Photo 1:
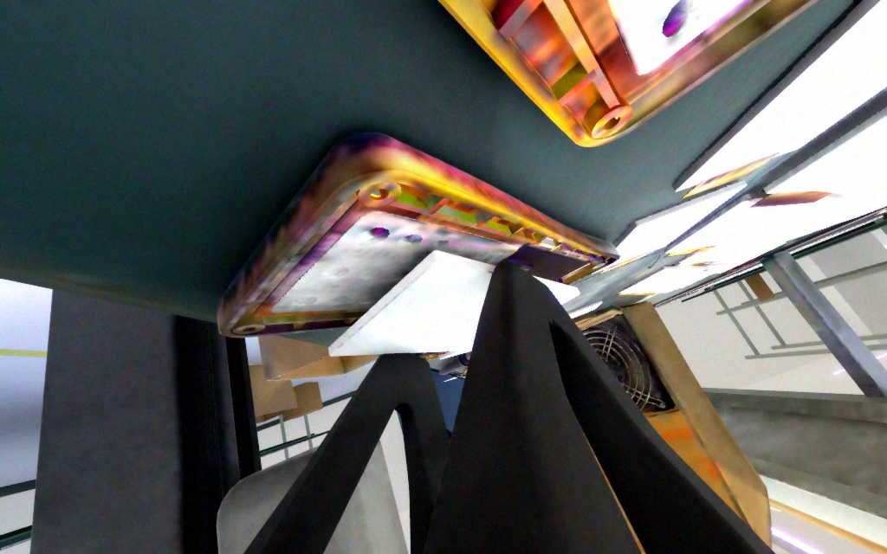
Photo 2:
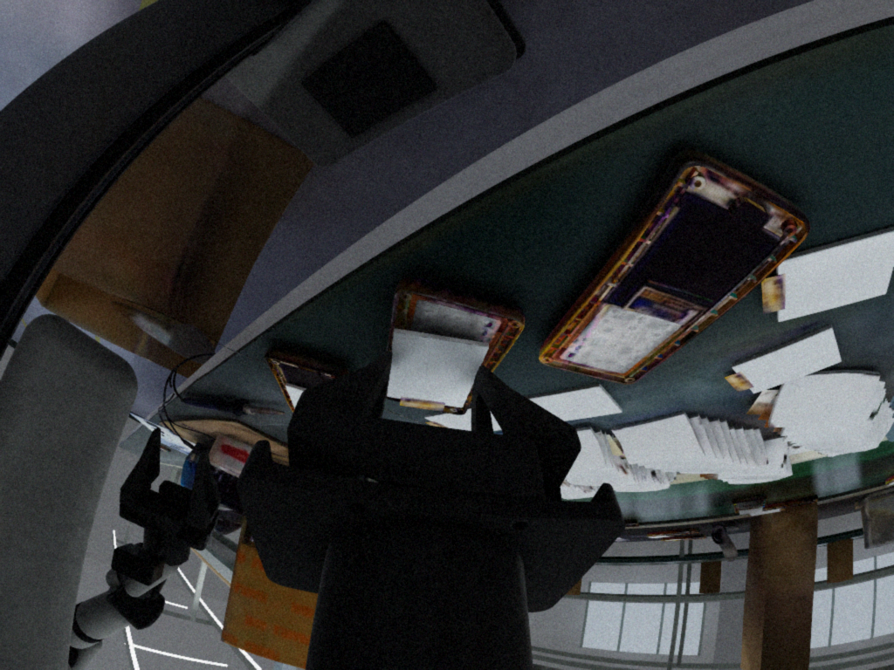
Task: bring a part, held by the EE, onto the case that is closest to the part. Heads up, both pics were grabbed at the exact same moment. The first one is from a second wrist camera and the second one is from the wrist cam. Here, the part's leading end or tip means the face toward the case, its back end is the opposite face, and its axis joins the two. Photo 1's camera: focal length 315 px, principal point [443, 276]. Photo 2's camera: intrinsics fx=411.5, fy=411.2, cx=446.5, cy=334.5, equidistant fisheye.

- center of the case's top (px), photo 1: [484, 285]
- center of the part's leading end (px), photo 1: [465, 314]
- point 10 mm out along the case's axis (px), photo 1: [497, 317]
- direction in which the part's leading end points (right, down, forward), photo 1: [-0.29, -0.84, 0.46]
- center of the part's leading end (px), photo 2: [432, 370]
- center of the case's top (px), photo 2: [436, 368]
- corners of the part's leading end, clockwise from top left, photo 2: [394, 327], [489, 342], [462, 404], [387, 393]
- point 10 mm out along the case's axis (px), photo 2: [433, 385]
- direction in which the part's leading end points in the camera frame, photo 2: [0.07, -0.79, 0.61]
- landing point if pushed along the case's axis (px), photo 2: [435, 357]
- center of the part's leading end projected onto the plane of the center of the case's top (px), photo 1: [455, 289]
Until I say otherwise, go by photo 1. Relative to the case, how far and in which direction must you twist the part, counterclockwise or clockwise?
Twist it 2° clockwise.
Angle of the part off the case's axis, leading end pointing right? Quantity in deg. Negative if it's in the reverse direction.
0
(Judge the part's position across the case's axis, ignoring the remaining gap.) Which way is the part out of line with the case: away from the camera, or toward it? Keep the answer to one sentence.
It is out of line toward the camera.
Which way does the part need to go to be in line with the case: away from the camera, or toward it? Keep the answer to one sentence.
It needs to go away from the camera.
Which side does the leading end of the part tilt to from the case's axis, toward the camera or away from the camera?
away
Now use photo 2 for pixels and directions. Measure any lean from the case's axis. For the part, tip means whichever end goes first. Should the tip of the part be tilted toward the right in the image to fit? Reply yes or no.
yes
